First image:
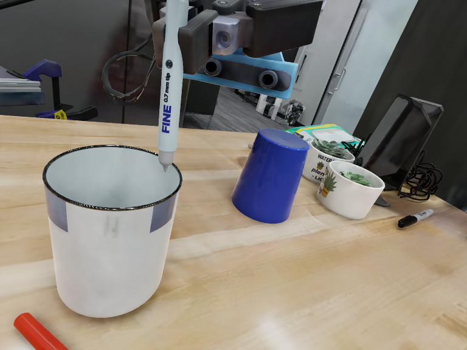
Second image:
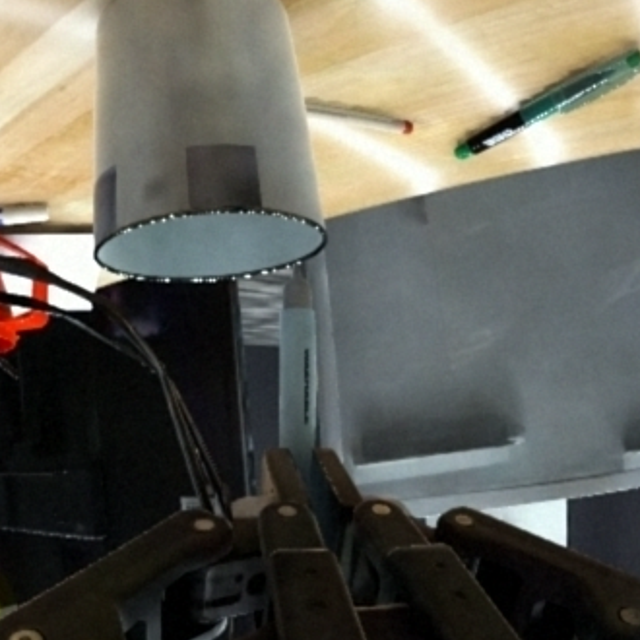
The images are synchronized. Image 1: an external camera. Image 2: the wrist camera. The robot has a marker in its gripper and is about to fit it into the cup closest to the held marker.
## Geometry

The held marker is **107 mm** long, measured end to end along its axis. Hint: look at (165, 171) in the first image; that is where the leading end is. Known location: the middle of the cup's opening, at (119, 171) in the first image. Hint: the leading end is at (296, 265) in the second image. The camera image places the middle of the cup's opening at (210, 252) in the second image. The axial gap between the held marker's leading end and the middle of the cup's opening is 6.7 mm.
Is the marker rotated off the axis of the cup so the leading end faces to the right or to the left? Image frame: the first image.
Right

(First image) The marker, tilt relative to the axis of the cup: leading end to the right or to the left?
Right

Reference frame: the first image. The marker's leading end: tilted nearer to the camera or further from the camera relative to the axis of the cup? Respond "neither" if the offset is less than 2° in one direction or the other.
Nearer

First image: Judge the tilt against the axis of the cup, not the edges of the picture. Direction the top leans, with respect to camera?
Away from the camera.

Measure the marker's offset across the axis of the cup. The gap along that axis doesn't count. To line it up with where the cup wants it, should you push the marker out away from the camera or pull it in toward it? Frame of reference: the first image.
Push out

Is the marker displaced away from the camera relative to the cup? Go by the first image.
No

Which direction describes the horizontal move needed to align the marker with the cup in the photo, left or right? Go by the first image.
Left

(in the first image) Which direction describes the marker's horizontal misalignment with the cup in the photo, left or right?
Right
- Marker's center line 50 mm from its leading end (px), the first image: (171, 82)
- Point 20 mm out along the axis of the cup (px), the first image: (121, 140)
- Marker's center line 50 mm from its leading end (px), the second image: (296, 430)
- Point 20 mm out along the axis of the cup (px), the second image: (215, 315)
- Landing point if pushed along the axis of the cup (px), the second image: (294, 244)
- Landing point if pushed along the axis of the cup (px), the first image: (163, 181)
